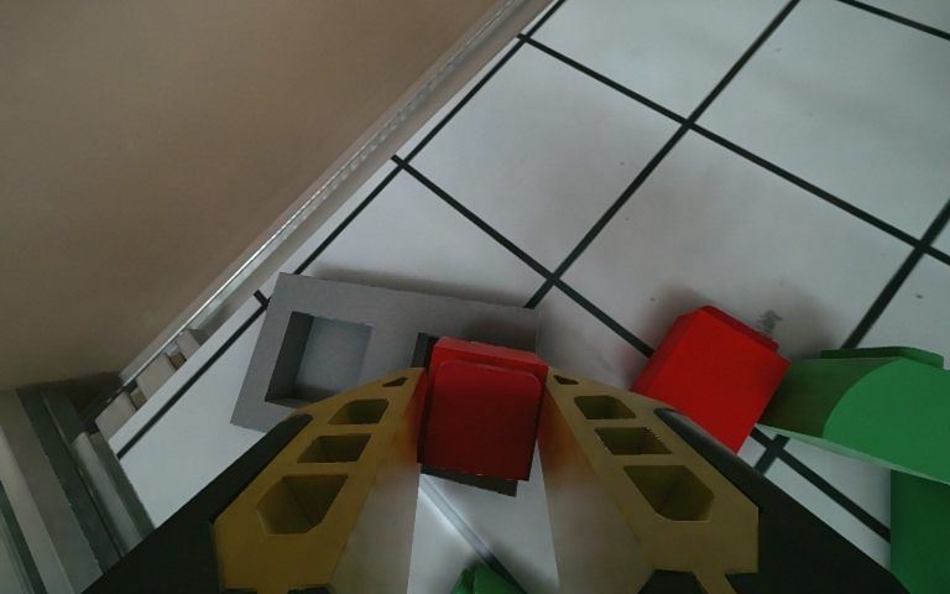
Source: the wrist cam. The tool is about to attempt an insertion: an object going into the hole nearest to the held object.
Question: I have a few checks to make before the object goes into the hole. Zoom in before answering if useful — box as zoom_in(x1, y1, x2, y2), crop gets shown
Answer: zoom_in(300, 240, 640, 580)
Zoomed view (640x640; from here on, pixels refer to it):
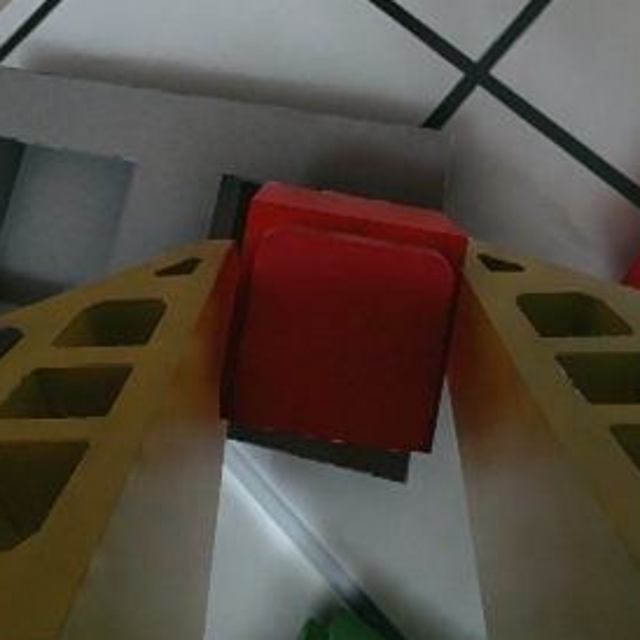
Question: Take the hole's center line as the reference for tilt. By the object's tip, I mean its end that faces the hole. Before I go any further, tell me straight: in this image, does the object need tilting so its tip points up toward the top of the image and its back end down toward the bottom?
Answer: No
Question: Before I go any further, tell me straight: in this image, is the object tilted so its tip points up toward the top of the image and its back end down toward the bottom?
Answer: Yes
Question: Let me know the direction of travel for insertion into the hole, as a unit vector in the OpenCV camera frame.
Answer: [0.13, 0.23, 0.96]
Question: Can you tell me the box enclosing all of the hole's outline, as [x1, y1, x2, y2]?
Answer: [180, 172, 401, 407]
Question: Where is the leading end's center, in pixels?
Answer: (338, 284)
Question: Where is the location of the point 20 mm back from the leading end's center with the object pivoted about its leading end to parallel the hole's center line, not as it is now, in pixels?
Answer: (321, 295)
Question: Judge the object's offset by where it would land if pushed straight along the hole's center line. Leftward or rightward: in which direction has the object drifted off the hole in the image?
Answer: Rightward
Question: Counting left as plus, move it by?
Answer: 9.8 mm
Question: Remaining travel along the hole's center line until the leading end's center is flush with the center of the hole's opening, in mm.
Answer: Hard to tell from nearly end-on: about 0 to 10 mm. A side view would help.
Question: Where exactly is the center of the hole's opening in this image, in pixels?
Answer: (292, 282)
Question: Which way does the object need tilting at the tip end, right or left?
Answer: Right
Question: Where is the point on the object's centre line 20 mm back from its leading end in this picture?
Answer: (341, 330)
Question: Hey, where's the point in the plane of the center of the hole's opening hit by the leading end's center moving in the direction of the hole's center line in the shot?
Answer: (343, 281)
